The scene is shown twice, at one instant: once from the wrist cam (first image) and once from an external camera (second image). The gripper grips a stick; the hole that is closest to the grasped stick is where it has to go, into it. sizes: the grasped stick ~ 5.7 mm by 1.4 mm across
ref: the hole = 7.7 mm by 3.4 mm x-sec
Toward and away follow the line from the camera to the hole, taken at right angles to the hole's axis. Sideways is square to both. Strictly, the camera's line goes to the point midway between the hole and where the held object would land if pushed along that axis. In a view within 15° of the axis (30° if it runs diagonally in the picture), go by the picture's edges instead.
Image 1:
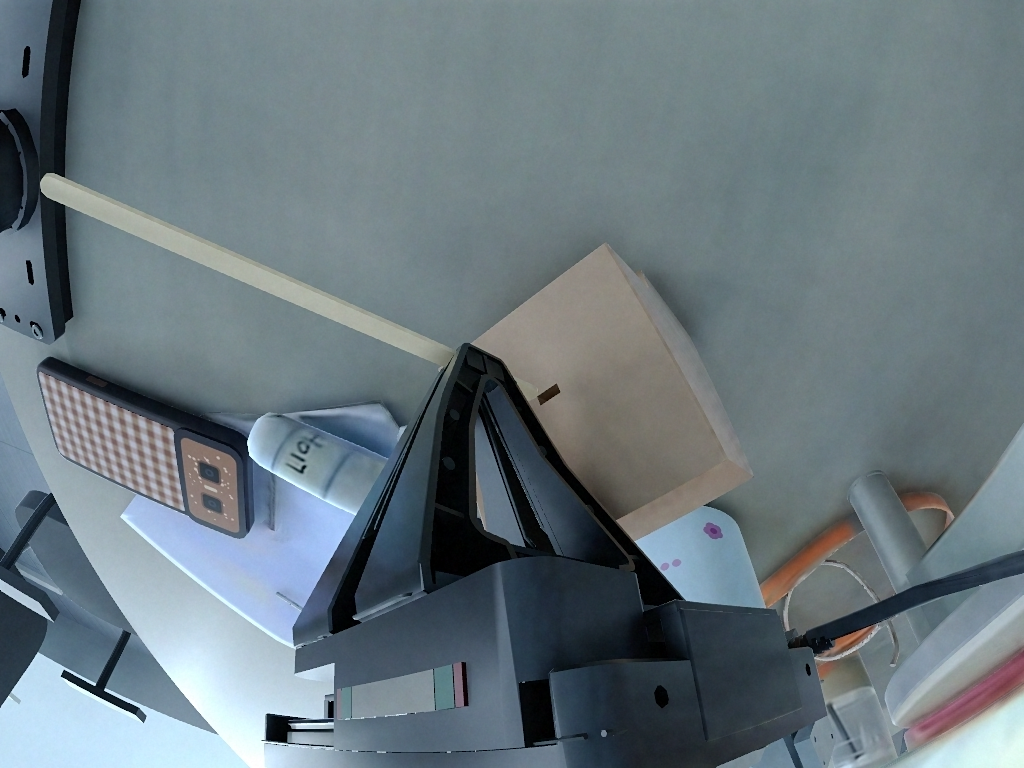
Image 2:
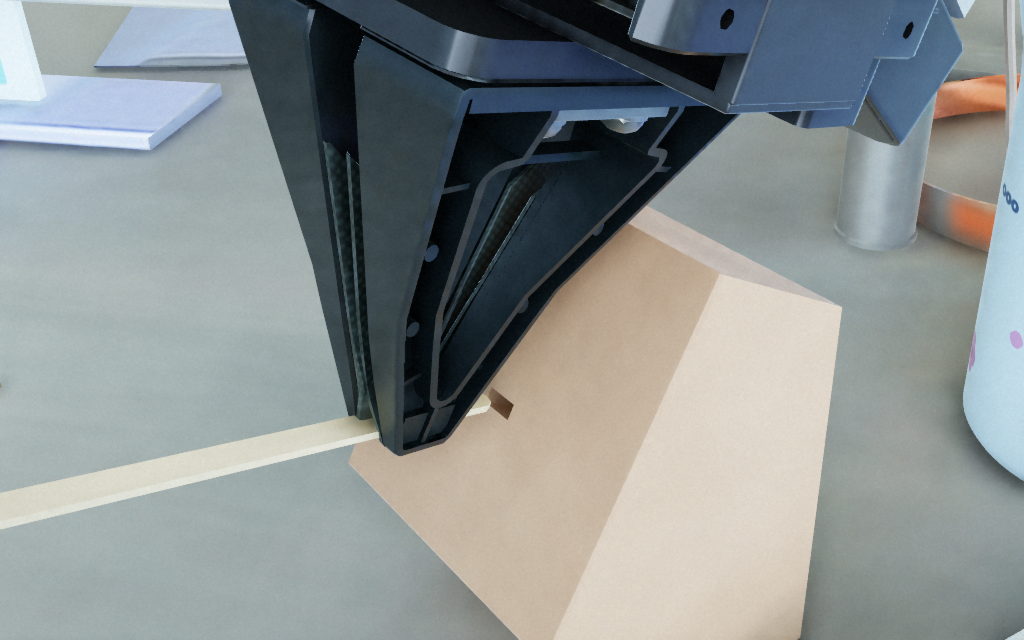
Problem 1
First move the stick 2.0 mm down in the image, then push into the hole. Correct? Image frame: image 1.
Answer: Not yet. That move goes the wrong way. Swing the stick's tail end 15 degrees towards the camera, pivoting on its leading end. Roll it 4 degrees counterclockwise, as seen from its tail end. Move the stick 2.0 mm up in the image. Then slide it straight in.
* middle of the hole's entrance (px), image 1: [548, 394]
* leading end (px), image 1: [535, 395]
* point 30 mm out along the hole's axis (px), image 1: [486, 364]
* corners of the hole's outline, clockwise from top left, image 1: [536, 396], [556, 383], [560, 392], [540, 405]
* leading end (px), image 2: [485, 398]
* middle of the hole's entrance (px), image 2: [499, 403]
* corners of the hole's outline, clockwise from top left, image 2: [491, 387], [514, 404], [507, 420], [485, 402]
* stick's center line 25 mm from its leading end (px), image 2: [389, 421]
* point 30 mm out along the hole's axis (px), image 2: [378, 388]
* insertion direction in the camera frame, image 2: [0.72, 0.14, 0.68]
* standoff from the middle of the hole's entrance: 5.6 mm
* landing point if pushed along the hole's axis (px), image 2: [506, 401]
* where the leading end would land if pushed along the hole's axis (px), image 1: [545, 400]
